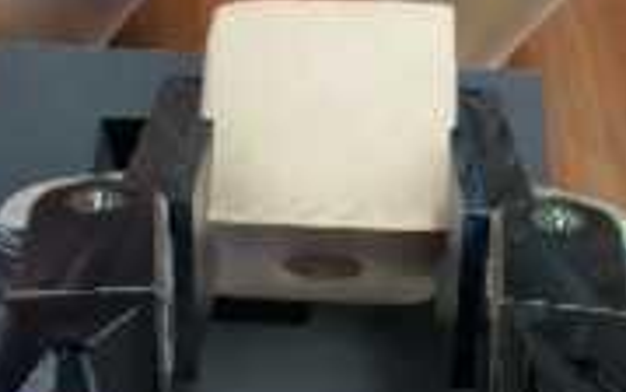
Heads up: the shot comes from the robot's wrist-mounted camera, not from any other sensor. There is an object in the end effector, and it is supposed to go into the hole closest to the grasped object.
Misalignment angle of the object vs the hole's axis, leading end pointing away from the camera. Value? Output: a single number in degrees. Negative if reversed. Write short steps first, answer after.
Leading end at [324, 200]
30 mm back along its center line: [329, 105]
If it were straight, that would be at [331, 77]
The difference has a component of 27.4 px nearer to the camera
At about 7.41 px/mm, that's 27.4 / 7.41 = 3.7 mm
Its back end leans asin(3.7 / 30) = 7° that way, so its leading end points further from the camera
So: 7
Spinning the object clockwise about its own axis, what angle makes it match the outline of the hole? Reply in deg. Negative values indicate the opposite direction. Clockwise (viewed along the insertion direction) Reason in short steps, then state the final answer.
Across its leading end, its midline runs from [218, 195] to [430, 205]
Matched to the hole, that would run from [218, 195] to [430, 205]
So it's rolled about 0°
So: 0
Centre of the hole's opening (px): [200, 214]
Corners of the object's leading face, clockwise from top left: [226, 100], [431, 110], [429, 306], [210, 297]
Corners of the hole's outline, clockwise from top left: [101, 112], [319, 123], [308, 326], [68, 315]
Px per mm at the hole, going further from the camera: 6.4
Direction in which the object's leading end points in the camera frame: [-0.06, 0.36, 0.93]
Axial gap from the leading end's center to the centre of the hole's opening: 2.7 mm
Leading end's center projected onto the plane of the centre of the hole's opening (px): [324, 209]
